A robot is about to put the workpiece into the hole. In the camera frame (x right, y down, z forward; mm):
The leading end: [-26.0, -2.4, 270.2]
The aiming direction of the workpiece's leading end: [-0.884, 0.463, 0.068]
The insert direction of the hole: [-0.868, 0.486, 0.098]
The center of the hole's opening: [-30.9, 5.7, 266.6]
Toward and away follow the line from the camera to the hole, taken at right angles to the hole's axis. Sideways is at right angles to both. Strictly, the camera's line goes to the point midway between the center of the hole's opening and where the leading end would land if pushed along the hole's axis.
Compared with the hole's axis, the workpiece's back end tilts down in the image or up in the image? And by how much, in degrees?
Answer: down, 2°
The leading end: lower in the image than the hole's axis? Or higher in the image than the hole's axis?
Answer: higher
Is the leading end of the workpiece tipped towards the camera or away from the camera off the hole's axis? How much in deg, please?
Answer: towards, 2°
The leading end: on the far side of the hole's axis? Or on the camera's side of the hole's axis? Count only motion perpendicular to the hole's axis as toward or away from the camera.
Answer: far side
